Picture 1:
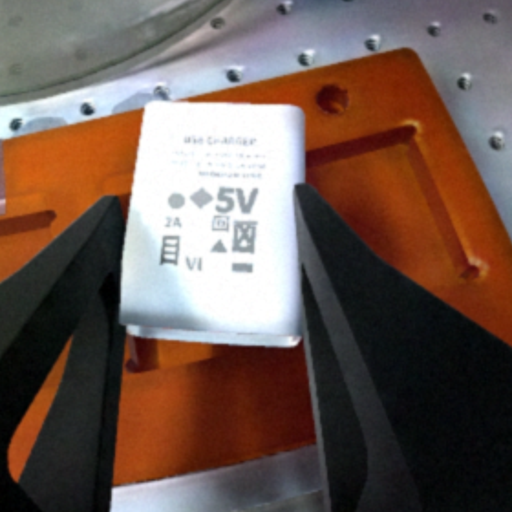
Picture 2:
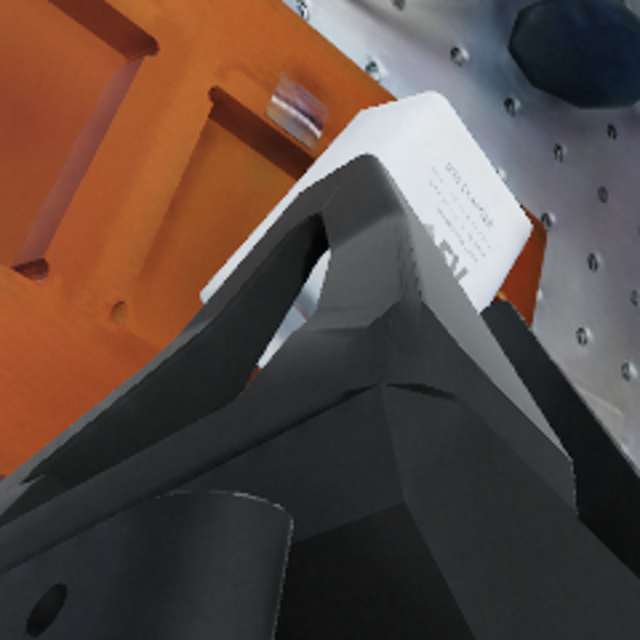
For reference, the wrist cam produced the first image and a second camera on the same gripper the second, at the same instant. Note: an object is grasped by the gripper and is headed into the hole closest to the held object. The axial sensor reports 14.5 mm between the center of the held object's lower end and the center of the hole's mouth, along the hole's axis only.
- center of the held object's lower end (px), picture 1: x=221, y=240
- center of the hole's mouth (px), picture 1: x=186, y=266
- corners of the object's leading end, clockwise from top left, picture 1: x=160, y=143, x=298, y=148, x=292, y=346, x=137, y=336
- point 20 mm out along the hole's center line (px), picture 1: x=177, y=236
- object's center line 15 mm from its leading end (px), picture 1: x=217, y=221
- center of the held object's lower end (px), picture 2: x=338, y=264
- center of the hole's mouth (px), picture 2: x=249, y=246
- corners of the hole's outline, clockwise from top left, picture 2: x=213, y=80, x=357, y=189, x=286, y=416, x=106, y=321
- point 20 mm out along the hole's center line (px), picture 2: x=324, y=228
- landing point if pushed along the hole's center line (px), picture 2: x=284, y=275
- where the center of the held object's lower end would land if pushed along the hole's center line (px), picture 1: x=224, y=261
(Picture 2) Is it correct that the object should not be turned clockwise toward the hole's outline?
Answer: Yes
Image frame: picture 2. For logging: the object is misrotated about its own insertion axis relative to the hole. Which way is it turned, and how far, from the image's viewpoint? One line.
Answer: clockwise 18 degrees
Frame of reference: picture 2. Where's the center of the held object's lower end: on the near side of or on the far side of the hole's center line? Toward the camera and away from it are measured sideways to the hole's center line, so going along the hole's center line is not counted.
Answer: far side
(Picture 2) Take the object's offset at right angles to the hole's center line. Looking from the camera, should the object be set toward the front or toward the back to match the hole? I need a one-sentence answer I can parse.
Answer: It should be set toward the front.
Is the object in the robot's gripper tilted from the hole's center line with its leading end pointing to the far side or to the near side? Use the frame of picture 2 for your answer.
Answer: far side
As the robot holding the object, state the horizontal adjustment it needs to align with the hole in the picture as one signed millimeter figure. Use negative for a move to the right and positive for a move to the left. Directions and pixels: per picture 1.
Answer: +9.3 mm
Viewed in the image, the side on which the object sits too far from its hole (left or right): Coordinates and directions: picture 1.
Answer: Right
